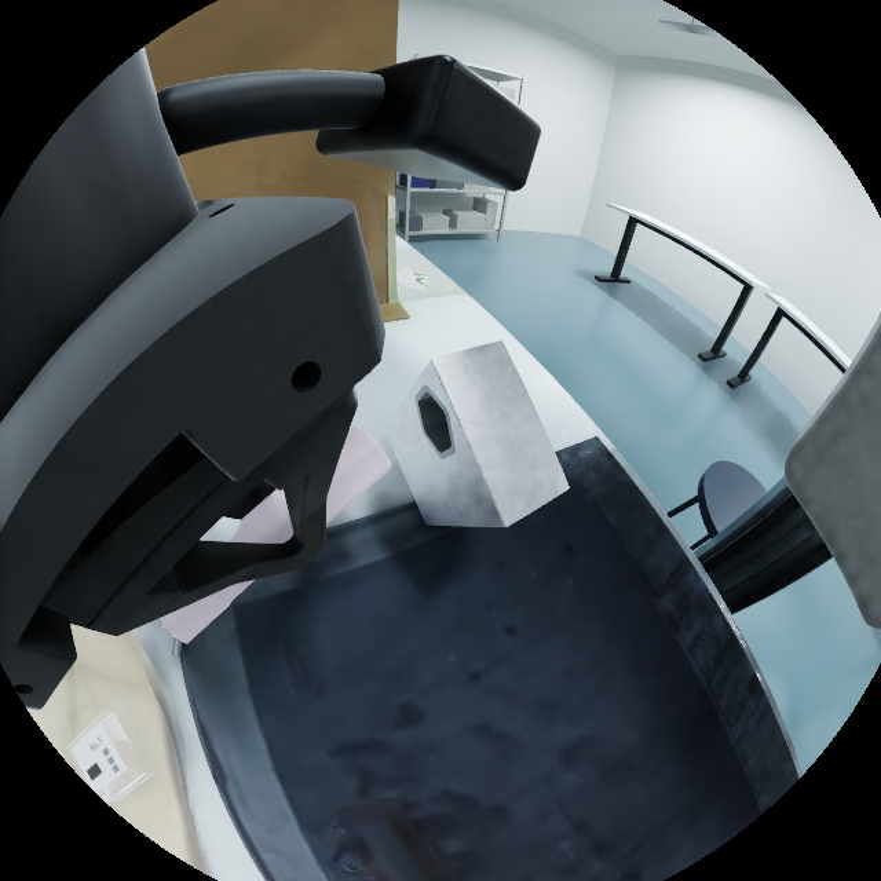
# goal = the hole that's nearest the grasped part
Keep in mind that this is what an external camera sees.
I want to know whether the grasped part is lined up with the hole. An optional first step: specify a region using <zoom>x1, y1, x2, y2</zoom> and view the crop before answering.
<zoom>160, 290, 490, 620</zoom>
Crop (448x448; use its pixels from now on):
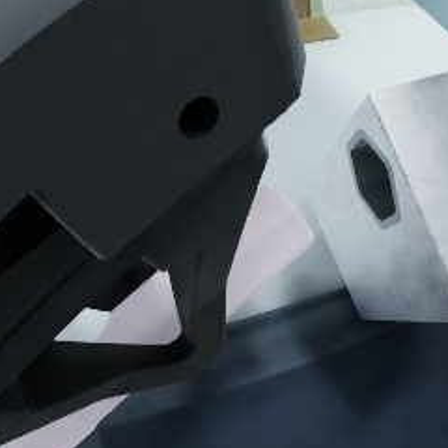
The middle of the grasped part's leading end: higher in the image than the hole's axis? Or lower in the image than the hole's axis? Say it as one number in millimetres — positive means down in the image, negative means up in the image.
0
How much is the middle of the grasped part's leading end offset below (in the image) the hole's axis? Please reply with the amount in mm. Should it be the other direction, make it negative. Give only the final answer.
0
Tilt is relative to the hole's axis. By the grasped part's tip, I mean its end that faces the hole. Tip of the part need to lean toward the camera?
Yes
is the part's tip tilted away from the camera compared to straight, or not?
yes
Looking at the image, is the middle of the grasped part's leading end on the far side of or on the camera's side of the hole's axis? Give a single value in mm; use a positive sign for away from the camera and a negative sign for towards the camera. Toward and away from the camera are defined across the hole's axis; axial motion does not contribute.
-1
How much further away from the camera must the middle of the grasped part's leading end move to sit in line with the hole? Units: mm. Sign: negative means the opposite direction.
1
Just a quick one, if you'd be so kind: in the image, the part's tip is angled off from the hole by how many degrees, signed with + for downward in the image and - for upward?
-18°
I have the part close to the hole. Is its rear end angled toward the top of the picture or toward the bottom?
Bottom
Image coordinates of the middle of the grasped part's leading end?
(290,213)
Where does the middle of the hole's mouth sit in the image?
(371,180)
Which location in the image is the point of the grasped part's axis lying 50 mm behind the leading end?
(149,333)
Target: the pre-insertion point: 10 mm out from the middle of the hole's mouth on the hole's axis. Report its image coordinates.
(341,192)
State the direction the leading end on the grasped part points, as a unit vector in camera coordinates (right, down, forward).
[0.69, -0.61, 0.39]
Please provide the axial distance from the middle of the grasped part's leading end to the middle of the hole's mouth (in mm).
26 mm
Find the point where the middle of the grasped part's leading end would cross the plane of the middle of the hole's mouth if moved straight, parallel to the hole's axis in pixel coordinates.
(373,181)
